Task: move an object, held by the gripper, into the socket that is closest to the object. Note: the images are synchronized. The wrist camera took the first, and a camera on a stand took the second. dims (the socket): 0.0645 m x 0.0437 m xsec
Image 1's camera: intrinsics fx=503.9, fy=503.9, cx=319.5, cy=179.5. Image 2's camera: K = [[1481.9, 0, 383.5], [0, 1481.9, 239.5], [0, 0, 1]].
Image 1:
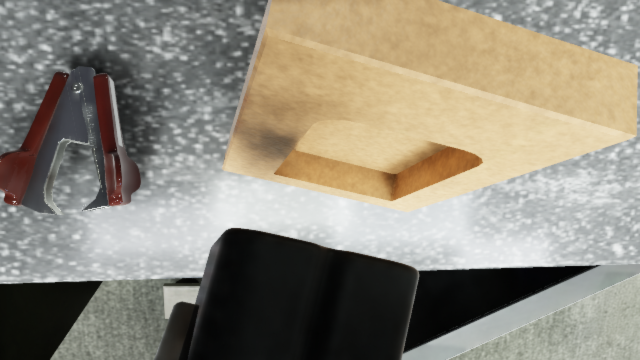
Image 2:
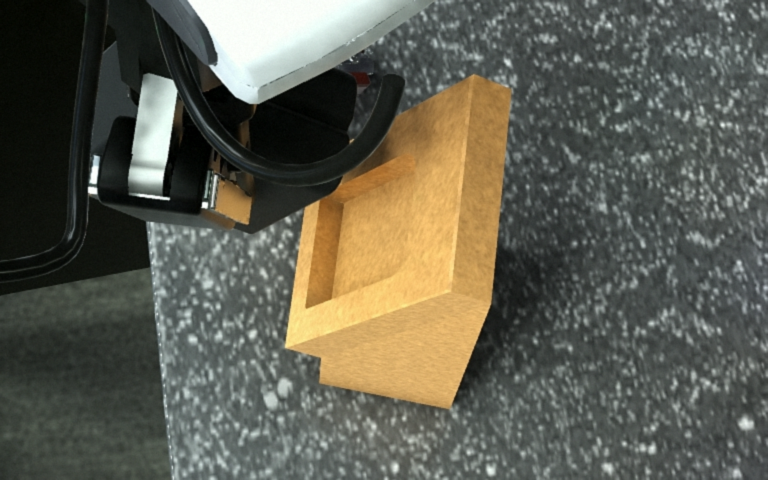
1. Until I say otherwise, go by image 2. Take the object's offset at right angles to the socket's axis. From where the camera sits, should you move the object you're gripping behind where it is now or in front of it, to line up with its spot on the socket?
Behind
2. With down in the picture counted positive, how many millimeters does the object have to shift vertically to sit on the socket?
18.4 mm
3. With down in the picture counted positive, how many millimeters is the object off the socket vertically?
-18.4 mm
